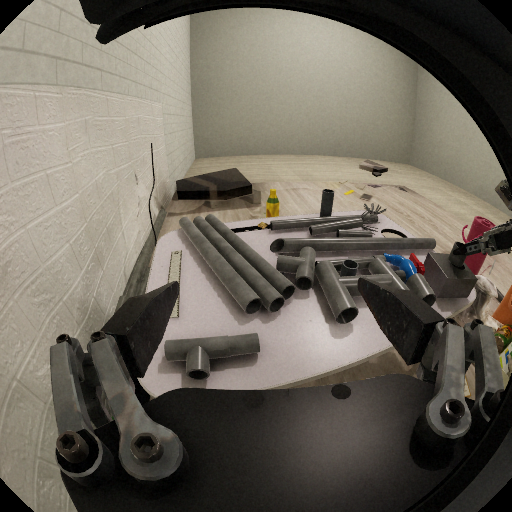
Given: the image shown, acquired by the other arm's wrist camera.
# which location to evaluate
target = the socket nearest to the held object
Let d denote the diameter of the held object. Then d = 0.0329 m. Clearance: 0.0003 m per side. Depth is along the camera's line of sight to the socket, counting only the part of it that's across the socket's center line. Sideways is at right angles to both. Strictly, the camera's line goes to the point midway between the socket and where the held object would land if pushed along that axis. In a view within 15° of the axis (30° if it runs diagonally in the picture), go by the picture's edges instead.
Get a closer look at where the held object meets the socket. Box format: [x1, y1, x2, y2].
[410, 220, 510, 320]
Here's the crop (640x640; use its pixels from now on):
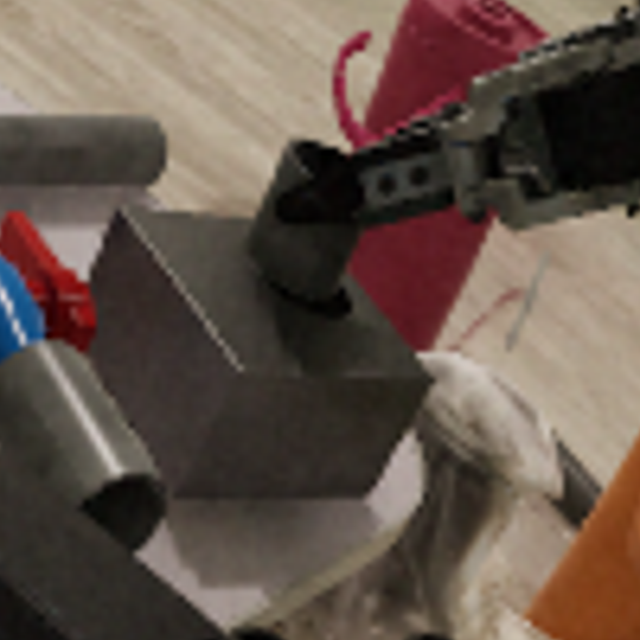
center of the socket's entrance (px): (306, 283)
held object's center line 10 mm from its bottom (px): (304, 236)
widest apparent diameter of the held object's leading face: 105 px
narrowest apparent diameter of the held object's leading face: 45 px
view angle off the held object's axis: 66°
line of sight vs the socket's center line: 67°
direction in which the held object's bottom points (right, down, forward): [0.02, 0.82, 0.57]
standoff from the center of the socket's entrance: 2.7 mm
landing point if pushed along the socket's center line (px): (287, 273)
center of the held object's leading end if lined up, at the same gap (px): (310, 275)
